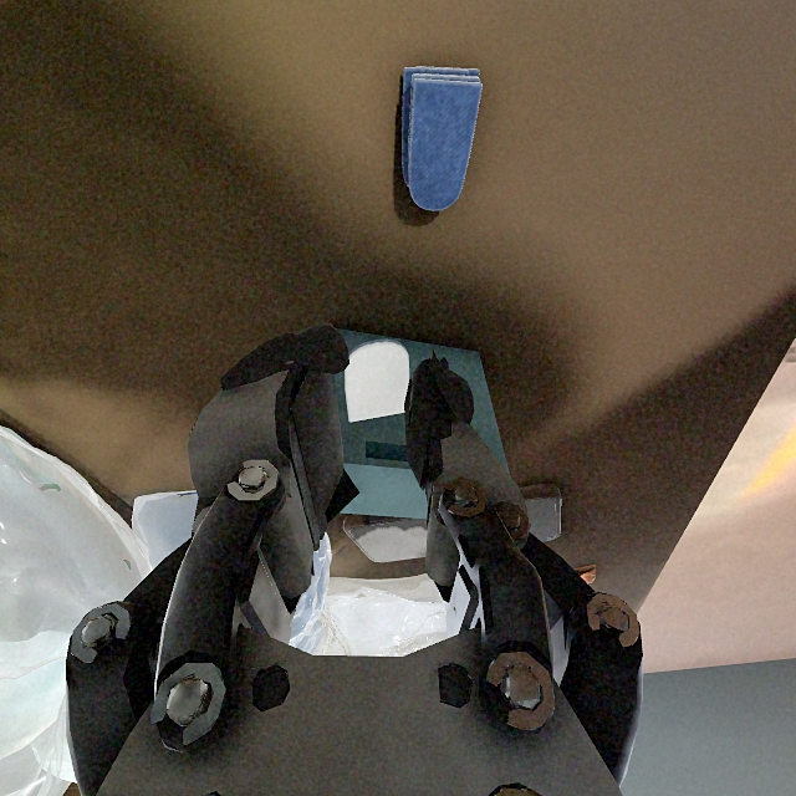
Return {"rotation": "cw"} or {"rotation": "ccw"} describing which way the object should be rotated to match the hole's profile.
{"rotation": "cw"}

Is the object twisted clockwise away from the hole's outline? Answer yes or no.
No

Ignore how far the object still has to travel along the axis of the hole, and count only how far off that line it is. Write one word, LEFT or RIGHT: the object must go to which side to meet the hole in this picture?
RIGHT

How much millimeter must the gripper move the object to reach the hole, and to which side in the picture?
11.3 mm to the right

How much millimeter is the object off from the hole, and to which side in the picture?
11.3 mm to the left

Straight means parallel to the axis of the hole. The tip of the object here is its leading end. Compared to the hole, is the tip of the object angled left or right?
Right.

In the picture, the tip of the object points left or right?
right

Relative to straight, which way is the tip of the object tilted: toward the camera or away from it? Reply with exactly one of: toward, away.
away

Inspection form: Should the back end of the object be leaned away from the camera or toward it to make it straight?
The back end should be leaned 13° away from the camera.

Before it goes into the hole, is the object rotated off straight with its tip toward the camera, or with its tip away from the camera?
It's rotated with its tip away from the camera.

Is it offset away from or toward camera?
Toward

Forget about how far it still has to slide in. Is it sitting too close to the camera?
Yes

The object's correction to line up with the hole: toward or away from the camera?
Away

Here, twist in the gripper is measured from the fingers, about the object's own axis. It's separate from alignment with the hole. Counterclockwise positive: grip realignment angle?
-12°

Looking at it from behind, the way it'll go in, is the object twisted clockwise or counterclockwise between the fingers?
counterclockwise
